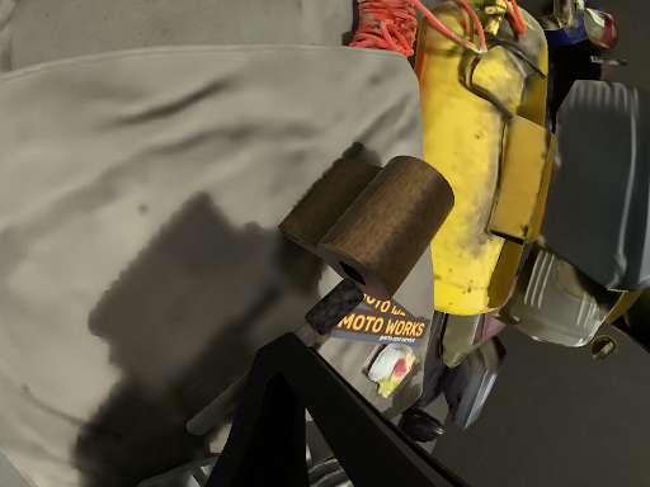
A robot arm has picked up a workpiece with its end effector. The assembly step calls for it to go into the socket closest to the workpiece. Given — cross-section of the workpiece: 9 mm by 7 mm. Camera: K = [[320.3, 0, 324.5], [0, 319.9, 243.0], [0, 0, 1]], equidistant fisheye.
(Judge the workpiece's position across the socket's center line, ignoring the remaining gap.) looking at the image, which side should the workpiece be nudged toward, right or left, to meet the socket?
left
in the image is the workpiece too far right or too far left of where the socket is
too far right
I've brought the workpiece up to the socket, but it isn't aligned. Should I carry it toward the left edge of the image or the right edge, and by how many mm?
The left edge, 3.9 mm
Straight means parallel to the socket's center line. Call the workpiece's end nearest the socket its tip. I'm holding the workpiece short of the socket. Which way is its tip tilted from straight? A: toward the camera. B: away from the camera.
A
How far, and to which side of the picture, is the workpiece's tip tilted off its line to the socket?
8° to the right
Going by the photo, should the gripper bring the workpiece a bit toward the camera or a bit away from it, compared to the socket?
A bit away from the camera, 9.6 mm.
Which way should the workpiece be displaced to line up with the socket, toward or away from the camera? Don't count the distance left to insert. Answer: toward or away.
away
